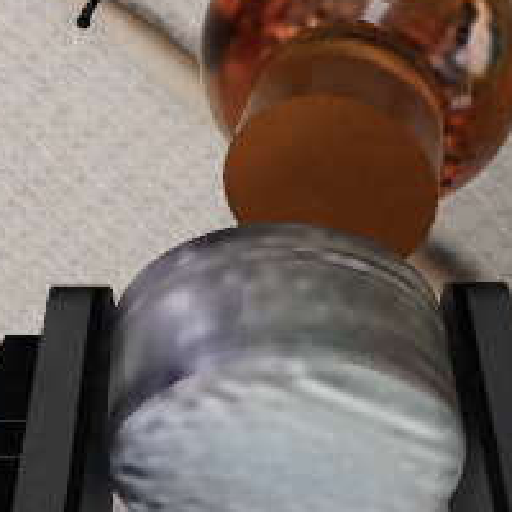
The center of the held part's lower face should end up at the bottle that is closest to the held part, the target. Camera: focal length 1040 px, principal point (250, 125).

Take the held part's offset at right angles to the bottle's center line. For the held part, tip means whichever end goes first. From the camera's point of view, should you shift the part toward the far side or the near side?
The far side
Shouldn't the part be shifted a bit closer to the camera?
No
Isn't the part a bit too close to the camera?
Yes
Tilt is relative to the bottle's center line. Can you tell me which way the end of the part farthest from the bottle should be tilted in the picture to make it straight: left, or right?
Left
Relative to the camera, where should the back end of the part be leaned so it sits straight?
Toward the camera
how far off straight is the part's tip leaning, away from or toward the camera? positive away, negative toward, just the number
-5.2°
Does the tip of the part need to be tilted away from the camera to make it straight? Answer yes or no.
yes
